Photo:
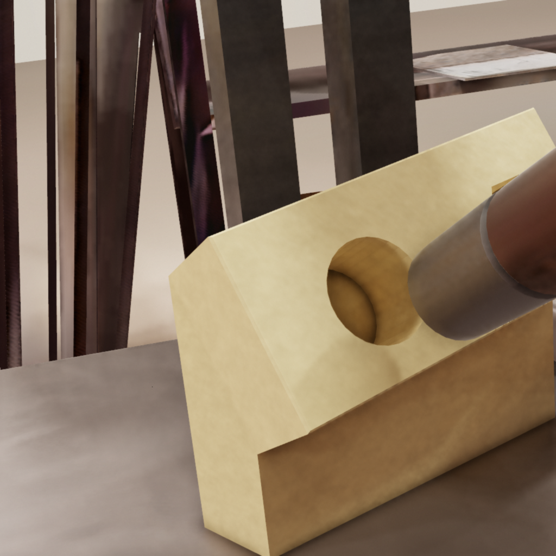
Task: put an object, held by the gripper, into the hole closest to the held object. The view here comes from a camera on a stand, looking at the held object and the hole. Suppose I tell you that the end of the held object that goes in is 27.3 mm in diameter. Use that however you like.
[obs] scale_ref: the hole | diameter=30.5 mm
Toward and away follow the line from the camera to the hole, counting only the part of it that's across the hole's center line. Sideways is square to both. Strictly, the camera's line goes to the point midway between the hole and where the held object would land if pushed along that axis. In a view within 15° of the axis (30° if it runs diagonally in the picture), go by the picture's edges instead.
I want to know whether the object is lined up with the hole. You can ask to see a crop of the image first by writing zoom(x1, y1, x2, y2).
zoom(220, 180, 550, 510)
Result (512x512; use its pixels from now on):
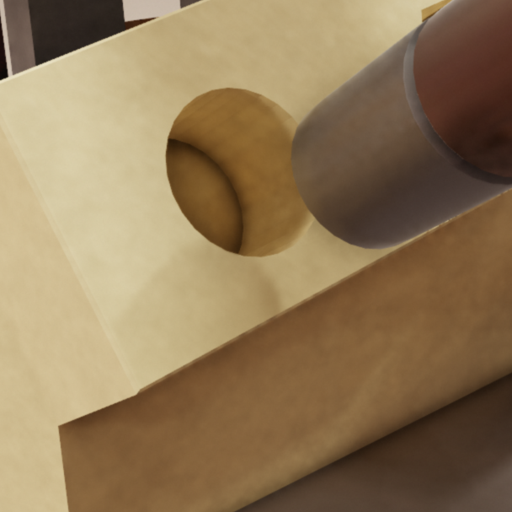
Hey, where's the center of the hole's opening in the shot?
(244, 171)
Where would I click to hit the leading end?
(356, 175)
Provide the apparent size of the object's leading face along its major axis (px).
161
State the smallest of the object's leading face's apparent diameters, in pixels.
125
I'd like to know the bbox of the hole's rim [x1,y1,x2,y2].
[166, 88, 320, 256]
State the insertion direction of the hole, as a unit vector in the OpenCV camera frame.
[-0.40, 0.30, 0.86]
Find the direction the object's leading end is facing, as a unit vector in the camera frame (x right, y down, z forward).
[-0.39, 0.35, 0.85]
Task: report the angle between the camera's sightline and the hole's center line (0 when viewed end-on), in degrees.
34.6
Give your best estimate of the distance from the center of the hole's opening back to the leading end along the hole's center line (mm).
18
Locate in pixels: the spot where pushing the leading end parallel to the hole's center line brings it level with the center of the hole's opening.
(299, 205)
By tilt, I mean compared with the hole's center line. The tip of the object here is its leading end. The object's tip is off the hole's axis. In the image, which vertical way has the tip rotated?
Down
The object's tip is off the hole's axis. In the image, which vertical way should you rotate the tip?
Up
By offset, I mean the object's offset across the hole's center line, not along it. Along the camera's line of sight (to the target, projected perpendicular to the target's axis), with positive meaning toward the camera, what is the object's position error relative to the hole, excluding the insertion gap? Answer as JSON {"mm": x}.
{"mm": -6}
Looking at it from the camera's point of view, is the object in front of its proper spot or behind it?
behind
